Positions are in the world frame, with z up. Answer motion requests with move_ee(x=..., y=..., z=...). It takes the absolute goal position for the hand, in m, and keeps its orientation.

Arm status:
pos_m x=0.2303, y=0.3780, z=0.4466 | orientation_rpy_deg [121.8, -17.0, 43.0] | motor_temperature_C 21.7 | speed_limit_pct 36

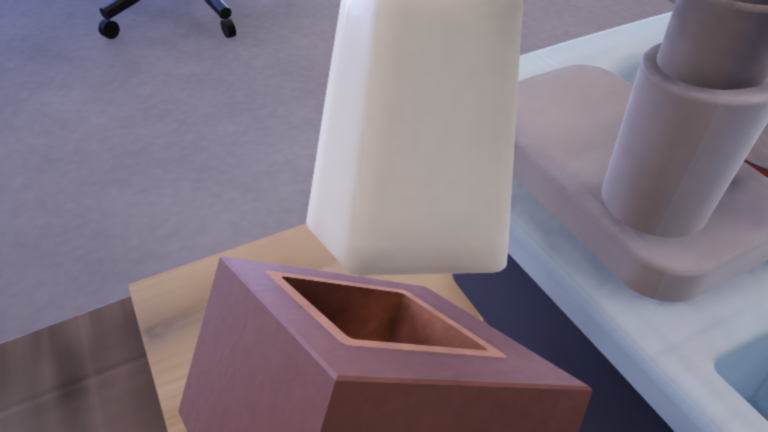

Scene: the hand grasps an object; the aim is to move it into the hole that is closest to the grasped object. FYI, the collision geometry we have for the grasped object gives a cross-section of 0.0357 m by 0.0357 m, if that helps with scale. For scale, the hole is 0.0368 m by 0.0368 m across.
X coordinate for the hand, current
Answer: 0.2303

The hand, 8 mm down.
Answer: move_ee(x=0.2303, y=0.3780, z=0.4386)
